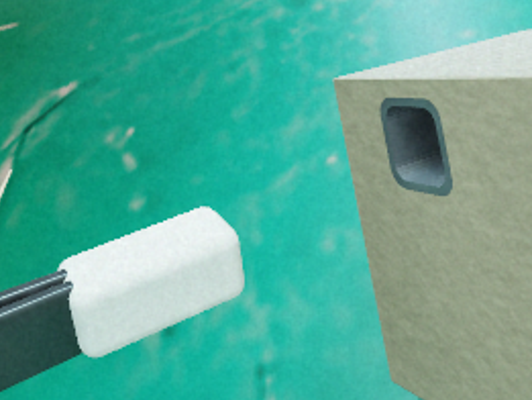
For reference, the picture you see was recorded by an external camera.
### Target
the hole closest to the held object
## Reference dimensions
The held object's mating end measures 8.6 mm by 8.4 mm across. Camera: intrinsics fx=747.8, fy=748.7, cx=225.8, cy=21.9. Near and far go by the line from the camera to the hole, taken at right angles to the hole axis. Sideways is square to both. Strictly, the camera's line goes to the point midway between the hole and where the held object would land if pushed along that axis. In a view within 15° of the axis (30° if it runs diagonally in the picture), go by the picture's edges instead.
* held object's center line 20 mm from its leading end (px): (59, 316)
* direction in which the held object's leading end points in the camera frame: [0.89, -0.25, 0.39]

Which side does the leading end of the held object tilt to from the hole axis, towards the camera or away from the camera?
towards

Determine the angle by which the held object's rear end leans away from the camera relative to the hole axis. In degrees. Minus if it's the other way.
+3

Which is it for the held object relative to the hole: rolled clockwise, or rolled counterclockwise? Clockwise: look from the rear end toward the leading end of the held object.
clockwise
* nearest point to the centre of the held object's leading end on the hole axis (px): (210, 209)
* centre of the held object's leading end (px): (230, 246)
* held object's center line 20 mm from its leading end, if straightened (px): (57, 304)
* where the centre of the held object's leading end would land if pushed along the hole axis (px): (438, 175)
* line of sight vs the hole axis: 54 degrees
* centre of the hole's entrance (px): (414, 145)

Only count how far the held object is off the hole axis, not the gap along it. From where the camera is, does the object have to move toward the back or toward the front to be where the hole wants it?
back

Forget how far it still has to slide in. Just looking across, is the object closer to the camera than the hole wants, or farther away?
closer
